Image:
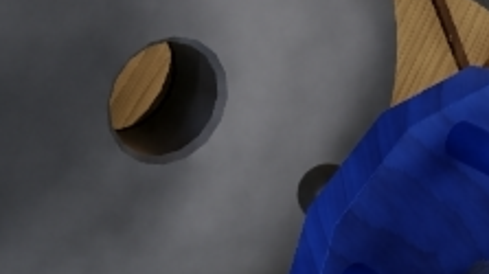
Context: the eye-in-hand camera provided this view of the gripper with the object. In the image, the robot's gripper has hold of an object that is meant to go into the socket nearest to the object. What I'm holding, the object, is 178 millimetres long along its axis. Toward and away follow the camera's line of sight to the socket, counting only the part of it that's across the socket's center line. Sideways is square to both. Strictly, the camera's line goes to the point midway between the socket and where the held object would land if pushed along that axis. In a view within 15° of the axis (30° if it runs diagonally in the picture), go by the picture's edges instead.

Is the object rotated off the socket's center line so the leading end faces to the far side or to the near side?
Near side
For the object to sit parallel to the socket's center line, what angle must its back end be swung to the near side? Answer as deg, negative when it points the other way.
+3
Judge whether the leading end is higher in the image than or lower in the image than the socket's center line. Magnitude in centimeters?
Lower, 0.02 cm
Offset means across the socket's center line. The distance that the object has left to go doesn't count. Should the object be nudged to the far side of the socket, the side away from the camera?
No
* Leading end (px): (309, 183)
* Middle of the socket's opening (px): (168, 100)
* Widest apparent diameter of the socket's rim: 125 px
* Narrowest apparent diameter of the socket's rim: 103 px
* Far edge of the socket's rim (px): (213, 126)
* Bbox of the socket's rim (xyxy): [111, 41, 222, 159]
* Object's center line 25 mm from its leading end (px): (438, 256)
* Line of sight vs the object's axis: 44 degrees
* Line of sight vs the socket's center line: 36 degrees
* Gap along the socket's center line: 3.07 cm
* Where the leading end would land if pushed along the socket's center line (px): (182, 110)
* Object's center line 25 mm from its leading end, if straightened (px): (431, 253)
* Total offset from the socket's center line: 0.28 cm
